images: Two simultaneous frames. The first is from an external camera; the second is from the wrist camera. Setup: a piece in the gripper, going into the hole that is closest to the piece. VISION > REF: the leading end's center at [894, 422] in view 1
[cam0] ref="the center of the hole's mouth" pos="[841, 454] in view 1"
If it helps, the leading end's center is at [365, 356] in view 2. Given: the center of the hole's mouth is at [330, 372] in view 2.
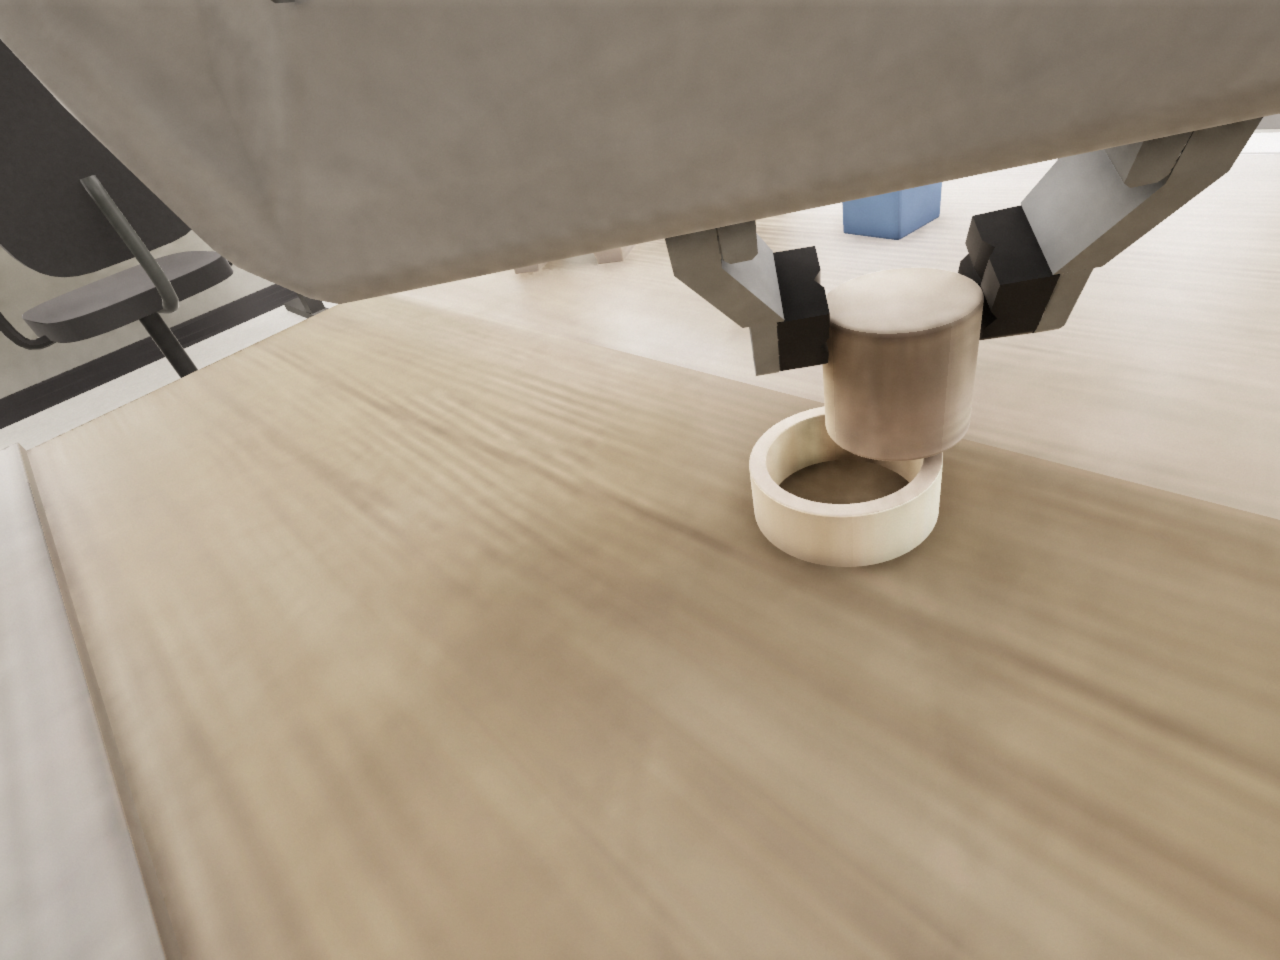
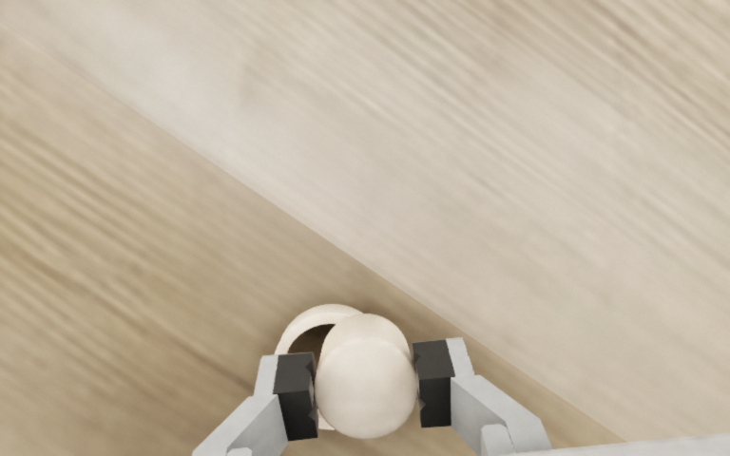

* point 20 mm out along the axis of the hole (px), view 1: [839, 374]
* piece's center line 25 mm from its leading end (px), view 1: [897, 316]
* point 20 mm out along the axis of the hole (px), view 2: [327, 395]
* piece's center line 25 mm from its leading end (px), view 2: [365, 384]
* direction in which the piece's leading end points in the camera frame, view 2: [-0.01, -0.08, 1.00]
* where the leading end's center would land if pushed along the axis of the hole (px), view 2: [365, 353]
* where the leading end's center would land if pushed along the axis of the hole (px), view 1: [894, 433]

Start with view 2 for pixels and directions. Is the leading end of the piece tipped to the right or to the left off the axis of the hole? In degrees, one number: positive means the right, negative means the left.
0.3

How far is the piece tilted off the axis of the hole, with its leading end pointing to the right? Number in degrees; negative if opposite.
0.3

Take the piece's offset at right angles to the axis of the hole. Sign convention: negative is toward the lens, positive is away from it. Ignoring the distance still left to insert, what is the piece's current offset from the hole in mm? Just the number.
-7.2

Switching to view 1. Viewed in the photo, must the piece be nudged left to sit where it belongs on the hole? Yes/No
Yes

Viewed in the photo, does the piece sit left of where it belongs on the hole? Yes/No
No

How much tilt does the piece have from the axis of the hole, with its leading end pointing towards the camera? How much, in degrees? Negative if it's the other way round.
-0.4
